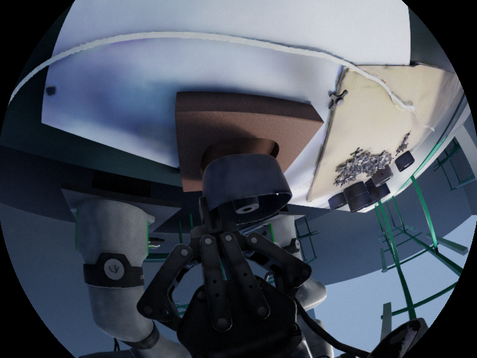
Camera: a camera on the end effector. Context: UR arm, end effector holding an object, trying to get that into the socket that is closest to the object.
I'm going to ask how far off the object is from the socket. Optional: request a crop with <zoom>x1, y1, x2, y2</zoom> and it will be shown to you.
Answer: <zoom>160, 110, 310, 260</zoom>
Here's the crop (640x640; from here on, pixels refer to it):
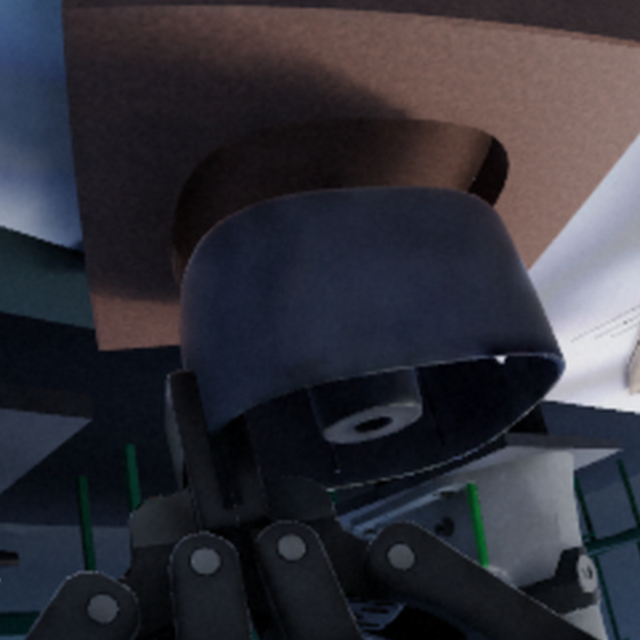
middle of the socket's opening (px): (337, 230)
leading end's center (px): (333, 277)
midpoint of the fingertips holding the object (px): (197, 392)
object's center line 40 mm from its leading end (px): (373, 425)
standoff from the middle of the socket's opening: 13.4 mm
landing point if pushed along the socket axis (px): (323, 233)
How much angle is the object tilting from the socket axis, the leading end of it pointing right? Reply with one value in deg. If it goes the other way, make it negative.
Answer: -1
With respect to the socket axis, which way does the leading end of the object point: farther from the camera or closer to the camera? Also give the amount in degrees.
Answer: farther, 1°
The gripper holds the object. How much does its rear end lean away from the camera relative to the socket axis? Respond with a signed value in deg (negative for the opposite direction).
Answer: -1
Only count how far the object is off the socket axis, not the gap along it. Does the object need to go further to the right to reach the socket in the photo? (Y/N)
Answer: Y
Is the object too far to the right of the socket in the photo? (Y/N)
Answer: N
